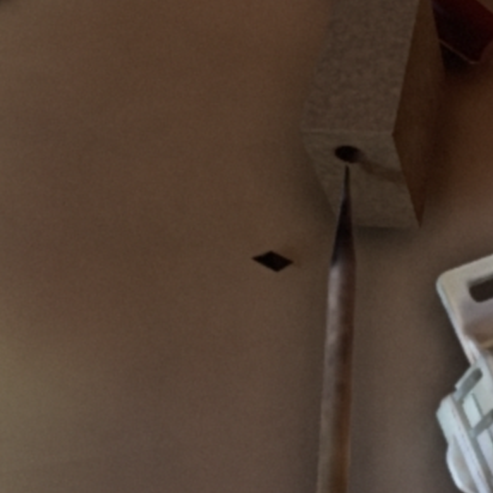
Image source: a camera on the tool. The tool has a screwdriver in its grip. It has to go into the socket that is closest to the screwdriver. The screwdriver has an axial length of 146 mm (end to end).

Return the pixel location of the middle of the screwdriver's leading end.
(347,170)

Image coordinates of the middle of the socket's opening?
(349,154)

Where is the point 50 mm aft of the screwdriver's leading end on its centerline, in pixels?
(334,452)

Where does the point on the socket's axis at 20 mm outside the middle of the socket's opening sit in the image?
(327,249)

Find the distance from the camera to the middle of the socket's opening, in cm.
16.6 cm

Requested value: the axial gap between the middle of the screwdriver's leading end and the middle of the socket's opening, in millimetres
2.3 mm

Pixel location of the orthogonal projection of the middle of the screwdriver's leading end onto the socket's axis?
(347,164)

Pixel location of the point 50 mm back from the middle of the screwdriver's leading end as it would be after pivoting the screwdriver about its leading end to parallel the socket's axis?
(283,446)

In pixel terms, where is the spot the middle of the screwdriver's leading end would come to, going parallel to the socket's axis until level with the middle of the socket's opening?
(350,160)

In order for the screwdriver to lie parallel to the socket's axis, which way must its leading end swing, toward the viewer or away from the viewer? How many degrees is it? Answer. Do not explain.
away, 1 deg

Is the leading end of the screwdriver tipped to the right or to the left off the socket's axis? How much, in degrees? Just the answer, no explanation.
left, 9 deg

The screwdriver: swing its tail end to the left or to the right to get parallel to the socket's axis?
left

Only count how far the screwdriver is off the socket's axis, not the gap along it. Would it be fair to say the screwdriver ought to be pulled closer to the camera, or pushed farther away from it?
pulled

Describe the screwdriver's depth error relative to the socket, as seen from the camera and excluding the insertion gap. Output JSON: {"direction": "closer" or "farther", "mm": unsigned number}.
{"direction": "farther", "mm": 2.0}
